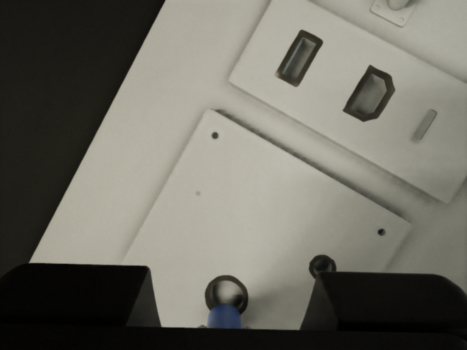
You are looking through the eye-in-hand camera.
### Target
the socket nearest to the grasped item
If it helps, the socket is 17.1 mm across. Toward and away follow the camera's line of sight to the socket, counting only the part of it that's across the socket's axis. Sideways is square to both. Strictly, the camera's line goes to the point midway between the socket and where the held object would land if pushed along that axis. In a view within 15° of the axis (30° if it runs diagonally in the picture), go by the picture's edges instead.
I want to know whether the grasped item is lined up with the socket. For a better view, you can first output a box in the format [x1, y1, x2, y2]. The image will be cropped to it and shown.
[190, 220, 320, 350]
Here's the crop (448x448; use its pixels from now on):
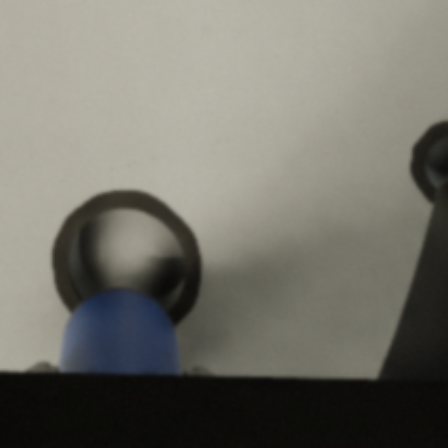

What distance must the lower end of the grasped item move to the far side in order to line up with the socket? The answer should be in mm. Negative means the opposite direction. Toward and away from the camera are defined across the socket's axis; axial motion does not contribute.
-8

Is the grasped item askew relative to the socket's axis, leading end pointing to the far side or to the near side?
Far side

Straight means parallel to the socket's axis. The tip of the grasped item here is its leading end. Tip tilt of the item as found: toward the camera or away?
As found, the tip is tilted 10° away from the camera.

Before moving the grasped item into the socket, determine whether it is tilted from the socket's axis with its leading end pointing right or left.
Left

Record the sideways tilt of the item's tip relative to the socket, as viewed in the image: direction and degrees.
Left, 6°
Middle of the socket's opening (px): (126, 267)
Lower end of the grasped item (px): (119, 344)
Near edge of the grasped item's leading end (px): (139, 289)
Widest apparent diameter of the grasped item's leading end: 118 px
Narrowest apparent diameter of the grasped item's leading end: 114 px
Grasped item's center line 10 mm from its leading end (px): (119, 369)
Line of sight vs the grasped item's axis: 18°
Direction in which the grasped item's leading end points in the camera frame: [-0.02, 0.07, 1.00]
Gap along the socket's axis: 5 mm
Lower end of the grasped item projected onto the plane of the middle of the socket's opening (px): (125, 328)
